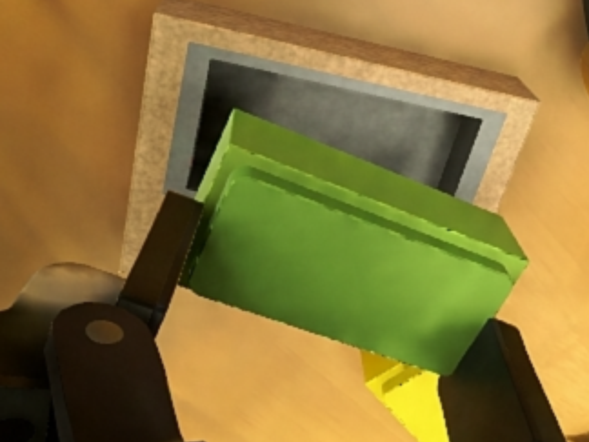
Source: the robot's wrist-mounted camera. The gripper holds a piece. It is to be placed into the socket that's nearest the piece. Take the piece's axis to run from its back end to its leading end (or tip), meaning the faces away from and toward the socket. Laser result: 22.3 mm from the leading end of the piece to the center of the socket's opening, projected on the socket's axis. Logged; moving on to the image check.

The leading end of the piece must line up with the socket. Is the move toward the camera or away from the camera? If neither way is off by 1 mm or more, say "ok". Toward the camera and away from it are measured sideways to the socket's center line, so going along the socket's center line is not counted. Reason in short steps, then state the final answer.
Leading end at (343, 225), socket at (333, 154)
Gap along the axis ≈ 22.3 mm
Pushed straight in, it lands at (336, 181)
Its miss has a component of 26.6 px away from the camera
Scale that way ≈ 3.73 px/mm
Offset = 26.6 / 3.73 = 7.1 mm
Answer: Toward
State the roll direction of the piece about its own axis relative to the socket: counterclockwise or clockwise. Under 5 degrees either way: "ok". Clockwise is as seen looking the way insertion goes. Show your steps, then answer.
Across its leading end, its midline runs from (204, 173) to (467, 272)
Matched to the socket, that would run from (197, 197) to (478, 250)
So it's rolled about 11° clockwise
Answer: Clockwise
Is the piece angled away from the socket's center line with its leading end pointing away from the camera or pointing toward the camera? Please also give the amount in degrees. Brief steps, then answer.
If it were straight, the piece would be seen about 30° from end-on
It's seen about 29° from end-on
Its back end leans 30 - 29 = 1° toward the camera, so its leading end points away from the camera
Answer: 1 degree away
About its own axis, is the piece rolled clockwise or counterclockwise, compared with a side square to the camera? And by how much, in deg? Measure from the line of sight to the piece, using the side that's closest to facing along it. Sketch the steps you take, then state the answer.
Across its leading end, its midline runs from (204, 173) to (467, 272)
Square to the camera, that would run from (199, 249) to (486, 201)
So it's rolled about 33° clockwise
Answer: 33 degrees clockwise
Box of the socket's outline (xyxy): [186, 58, 482, 237]
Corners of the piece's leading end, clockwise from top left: (232, 106), (502, 216), (435, 324), (179, 234)
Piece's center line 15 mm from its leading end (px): (349, 260)
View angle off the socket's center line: 24 degrees
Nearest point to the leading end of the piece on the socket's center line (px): (340, 196)
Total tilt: 1 degree
